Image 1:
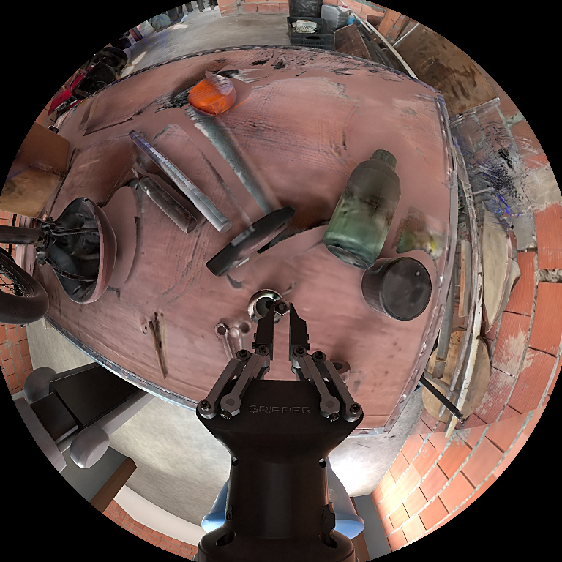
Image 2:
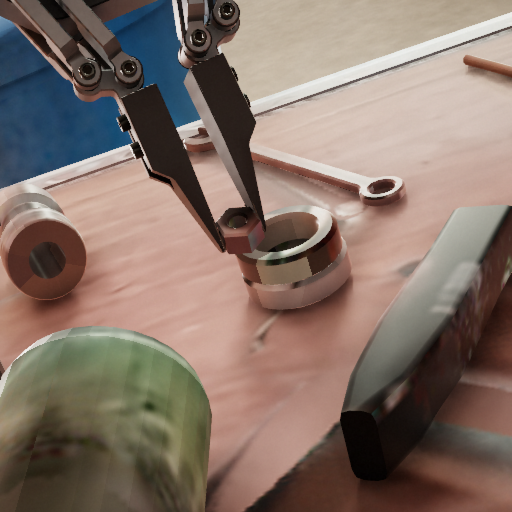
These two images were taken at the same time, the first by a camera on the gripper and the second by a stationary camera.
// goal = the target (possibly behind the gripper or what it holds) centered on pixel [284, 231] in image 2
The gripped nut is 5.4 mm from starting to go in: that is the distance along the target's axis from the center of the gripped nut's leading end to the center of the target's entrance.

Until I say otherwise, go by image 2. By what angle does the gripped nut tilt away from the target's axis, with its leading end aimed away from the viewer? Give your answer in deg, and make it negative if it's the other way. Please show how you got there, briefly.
Leading end at (242, 240)
10 mm back along its center line: (237, 220)
If it were straight, that would be at (234, 215)
The difference has a component of 3.8 px toward the viewer
At about 1.37 px/mm, that's 3.8 / 1.37 = 2.8 mm
Its back end leans asin(2.8 / 10) = 16° that way, so its leading end points away from the viewer
=> 16
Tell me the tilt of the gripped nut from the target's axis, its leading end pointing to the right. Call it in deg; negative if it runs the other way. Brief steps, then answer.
Leading end at (242, 240)
10 mm back along its center line: (237, 220)
If it were straight, that would be at (234, 215)
The difference has a component of 1.4 px to the right
At about 2.95 px/mm, that's 1.4 / 2.95 = 0.5 mm
Its back end leans asin(0.5 / 10) = 3° that way, so its leading end points to the left
=> -3
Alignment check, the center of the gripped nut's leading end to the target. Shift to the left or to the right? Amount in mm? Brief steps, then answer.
Leading end at (242, 240), target at (284, 231)
Gap along the axis ≈ 5.4 mm
Pushed straight in, it lands at (246, 253)
Its miss has a component of 42.0 px to the left
Scale that way ≈ 2.85 px/mm
Offset = 42.0 / 2.85 = 14.7 mm
=> 14.7 mm right
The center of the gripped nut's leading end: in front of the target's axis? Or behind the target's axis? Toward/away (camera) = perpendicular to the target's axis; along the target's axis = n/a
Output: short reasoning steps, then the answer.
Image 2: leading end at (242, 240), target at (284, 231)
Image 1: leading end at (281, 307), target at (266, 308)
Let g be the gap along the axis, d the offset away from image 2's camera, and s the offset to the right in image 2
s ≈ -14.7 mm
In image 2 it looks 1.3 mm out along the axis: 0.87 g + 0.49 d + 0.01 s = 1.3
In image 1 it looks -8.5 mm out along the axis: 0.21 g + 0.95 d + 0.22 s = -8.5
Solving: g = 5.5 mm, d = -6.8 mm
=> in front
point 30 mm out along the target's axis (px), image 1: (262, 315)
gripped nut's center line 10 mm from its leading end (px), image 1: (282, 306)
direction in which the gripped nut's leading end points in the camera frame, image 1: [0.00, 0.24, 0.97]
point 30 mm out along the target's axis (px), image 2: (261, 157)
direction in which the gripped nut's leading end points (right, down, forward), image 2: [0.17, 0.67, 0.72]
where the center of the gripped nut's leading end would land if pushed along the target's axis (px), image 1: (282, 306)
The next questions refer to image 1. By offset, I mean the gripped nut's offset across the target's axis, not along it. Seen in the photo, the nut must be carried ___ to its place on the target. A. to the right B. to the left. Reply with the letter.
B
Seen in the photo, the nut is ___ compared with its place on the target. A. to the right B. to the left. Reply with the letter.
A
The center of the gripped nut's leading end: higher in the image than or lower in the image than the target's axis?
higher
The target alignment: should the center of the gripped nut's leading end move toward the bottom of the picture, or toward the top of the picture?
down
